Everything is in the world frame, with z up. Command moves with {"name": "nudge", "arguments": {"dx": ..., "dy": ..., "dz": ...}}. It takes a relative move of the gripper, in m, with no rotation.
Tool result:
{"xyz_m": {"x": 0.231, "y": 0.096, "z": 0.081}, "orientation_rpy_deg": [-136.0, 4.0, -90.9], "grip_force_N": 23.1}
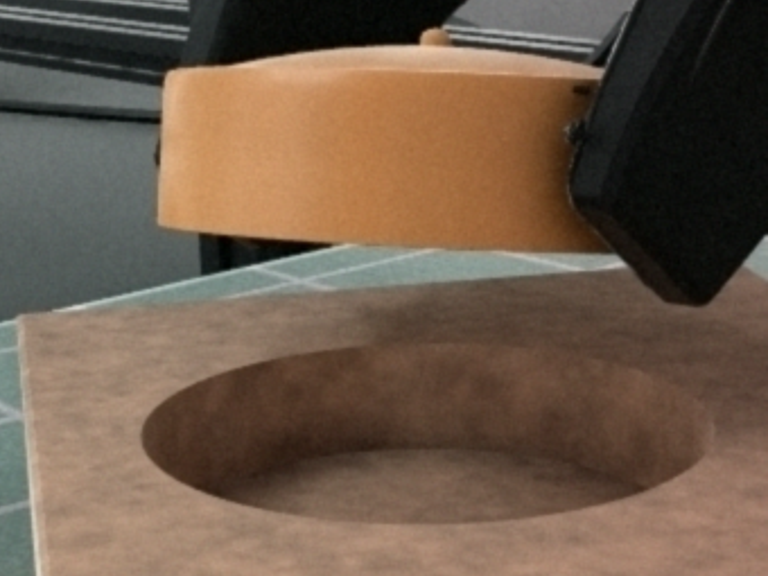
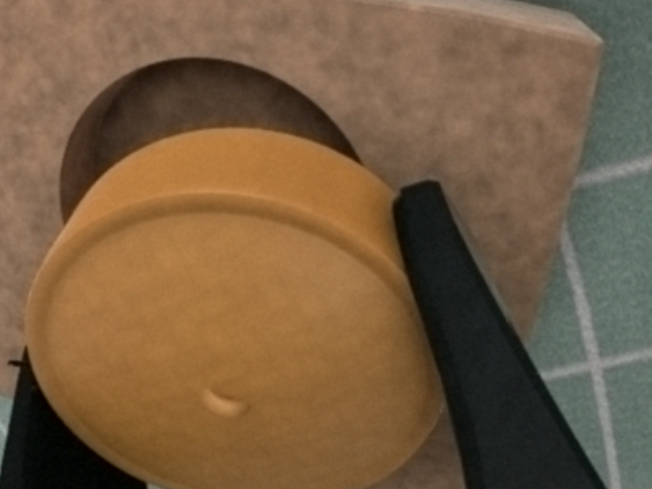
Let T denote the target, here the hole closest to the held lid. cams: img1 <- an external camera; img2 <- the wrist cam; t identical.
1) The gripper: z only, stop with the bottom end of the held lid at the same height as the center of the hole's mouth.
{"name": "nudge", "arguments": {"dx": 0.000, "dy": 0.000, "dz": -0.018}}
